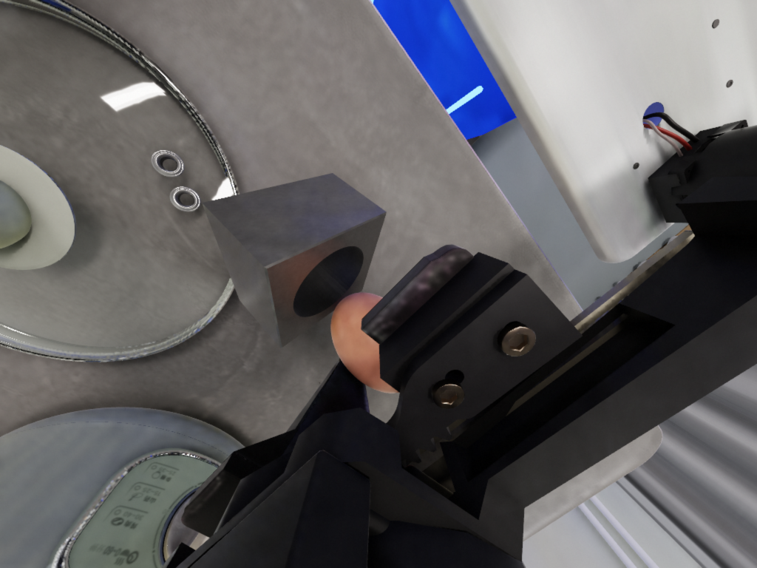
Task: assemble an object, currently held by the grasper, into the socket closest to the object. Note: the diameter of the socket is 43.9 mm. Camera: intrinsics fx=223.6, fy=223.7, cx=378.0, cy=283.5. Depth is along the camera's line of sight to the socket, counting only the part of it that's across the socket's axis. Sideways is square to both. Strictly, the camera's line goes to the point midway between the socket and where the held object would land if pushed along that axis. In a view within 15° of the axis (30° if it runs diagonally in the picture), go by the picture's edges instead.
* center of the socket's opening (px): (332, 283)
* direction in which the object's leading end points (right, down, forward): [-0.62, -0.69, 0.37]

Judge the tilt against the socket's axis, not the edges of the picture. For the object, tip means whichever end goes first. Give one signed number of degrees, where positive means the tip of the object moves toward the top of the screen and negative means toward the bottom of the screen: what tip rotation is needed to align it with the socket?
-8
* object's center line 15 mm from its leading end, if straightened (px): (362, 317)
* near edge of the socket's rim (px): (315, 266)

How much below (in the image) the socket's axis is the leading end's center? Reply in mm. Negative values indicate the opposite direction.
2.2

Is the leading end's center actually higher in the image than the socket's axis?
no
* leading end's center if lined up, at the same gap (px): (333, 284)
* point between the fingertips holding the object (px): (376, 331)
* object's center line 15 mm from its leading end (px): (359, 319)

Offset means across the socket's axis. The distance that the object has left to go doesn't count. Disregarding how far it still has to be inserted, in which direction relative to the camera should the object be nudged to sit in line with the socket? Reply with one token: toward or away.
toward
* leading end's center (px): (344, 300)
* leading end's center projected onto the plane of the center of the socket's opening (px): (343, 299)
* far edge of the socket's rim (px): (343, 294)

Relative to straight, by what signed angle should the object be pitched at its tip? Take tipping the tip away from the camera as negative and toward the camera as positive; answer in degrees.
+4°

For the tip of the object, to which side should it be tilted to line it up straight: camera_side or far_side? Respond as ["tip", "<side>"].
["tip", "camera_side"]
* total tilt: 9°
